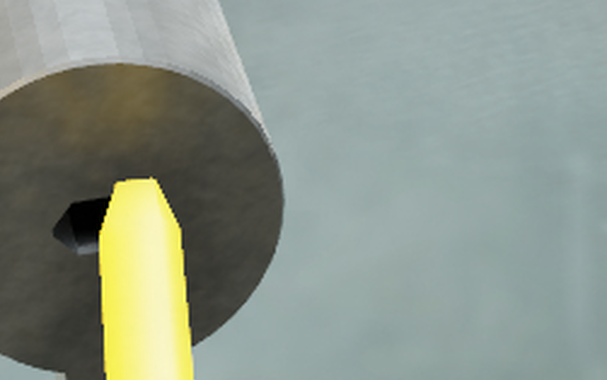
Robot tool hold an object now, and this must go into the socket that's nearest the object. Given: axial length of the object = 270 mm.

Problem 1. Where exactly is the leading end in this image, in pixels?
(136, 182)
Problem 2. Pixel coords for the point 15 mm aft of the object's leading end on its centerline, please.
(143, 283)
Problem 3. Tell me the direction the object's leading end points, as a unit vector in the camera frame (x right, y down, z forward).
[0.00, -0.58, 0.81]
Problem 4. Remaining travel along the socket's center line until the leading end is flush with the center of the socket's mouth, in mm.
4.1 mm
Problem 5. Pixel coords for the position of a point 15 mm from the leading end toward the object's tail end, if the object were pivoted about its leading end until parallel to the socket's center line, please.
(163, 278)
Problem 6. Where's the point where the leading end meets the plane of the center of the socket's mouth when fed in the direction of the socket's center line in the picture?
(128, 158)
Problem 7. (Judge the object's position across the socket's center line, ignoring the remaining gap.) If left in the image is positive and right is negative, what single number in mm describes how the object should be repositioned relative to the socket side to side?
+3.6 mm
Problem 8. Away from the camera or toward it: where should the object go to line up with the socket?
Away from it
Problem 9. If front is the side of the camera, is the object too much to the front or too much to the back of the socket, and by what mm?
Too much to the front, 5.6 mm.
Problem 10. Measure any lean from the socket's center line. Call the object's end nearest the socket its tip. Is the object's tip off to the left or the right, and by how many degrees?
The right, 6°
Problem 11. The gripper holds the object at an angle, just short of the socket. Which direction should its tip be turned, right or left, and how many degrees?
Left, 6 degrees
